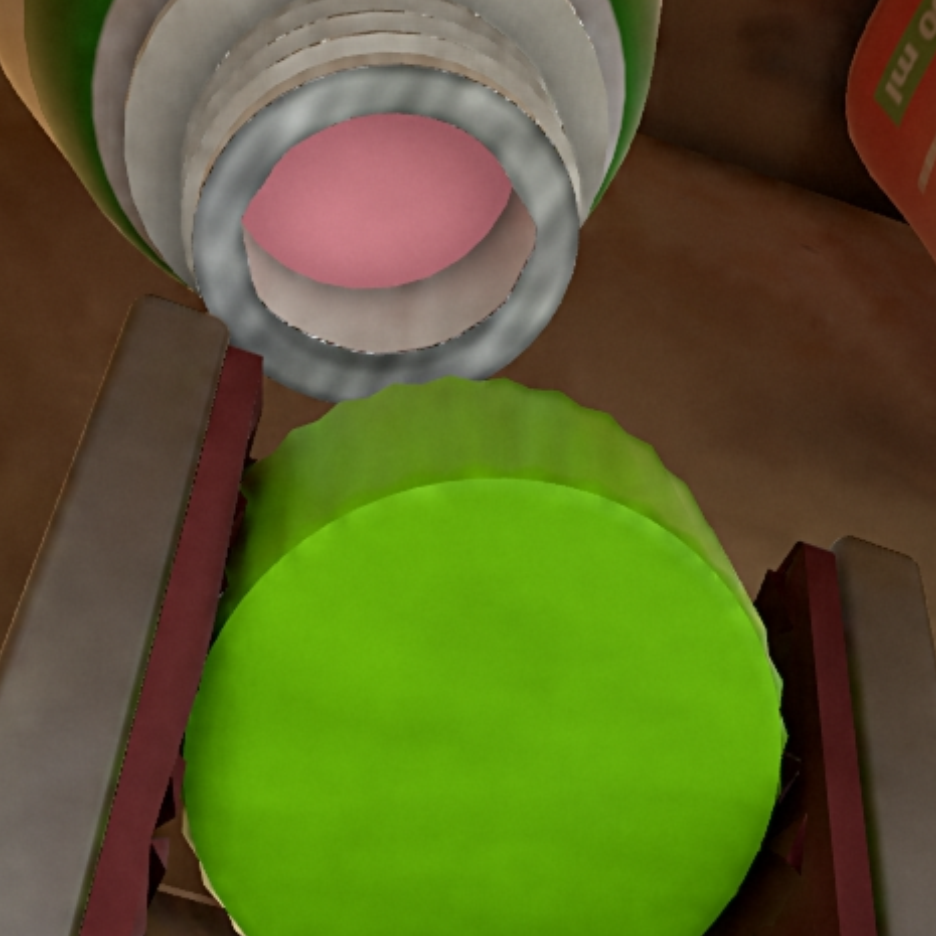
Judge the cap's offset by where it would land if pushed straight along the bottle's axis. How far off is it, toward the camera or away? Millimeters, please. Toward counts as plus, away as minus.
-11.1 mm
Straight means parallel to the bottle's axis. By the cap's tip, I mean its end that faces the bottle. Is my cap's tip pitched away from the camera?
Yes.
